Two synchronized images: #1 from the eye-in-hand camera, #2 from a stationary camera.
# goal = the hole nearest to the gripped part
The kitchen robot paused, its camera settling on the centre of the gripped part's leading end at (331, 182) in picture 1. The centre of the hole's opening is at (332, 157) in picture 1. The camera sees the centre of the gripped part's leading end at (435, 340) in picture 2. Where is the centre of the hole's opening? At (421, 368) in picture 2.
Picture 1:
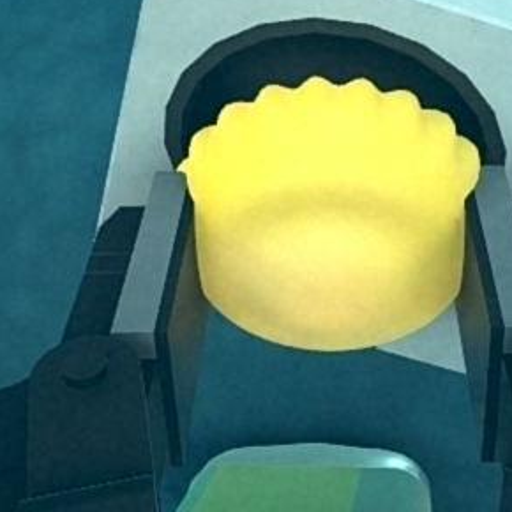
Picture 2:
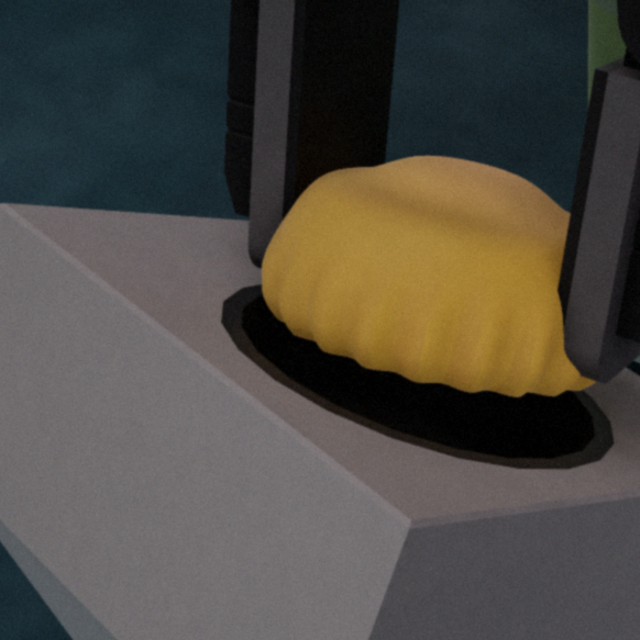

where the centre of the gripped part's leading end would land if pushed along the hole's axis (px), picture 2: (426, 364)
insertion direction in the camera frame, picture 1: [0.13, -0.64, 0.76]
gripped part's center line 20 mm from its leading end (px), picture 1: (331, 285)
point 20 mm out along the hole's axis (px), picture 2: (472, 224)
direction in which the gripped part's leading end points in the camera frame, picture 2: [-0.21, 0.93, 0.31]
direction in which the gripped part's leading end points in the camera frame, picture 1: [0.00, -0.64, 0.76]

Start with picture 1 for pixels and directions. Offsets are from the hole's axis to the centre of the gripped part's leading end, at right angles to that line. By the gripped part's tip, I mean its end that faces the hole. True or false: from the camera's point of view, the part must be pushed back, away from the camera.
False

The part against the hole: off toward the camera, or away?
away
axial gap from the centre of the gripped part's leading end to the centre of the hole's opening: 3.5 mm
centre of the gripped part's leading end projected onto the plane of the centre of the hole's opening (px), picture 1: (334, 166)

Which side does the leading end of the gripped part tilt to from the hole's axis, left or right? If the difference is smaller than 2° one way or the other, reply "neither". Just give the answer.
left

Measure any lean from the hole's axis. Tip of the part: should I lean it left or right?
Right.
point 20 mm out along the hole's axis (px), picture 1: (313, 255)

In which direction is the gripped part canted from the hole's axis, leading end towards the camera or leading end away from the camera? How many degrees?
away, 1°

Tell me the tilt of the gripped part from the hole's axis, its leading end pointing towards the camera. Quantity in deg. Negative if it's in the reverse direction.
-1
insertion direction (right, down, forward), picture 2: [-0.33, 0.88, 0.35]
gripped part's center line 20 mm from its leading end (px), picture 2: (468, 189)

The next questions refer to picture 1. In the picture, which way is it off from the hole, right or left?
right

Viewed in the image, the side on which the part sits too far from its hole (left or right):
Right
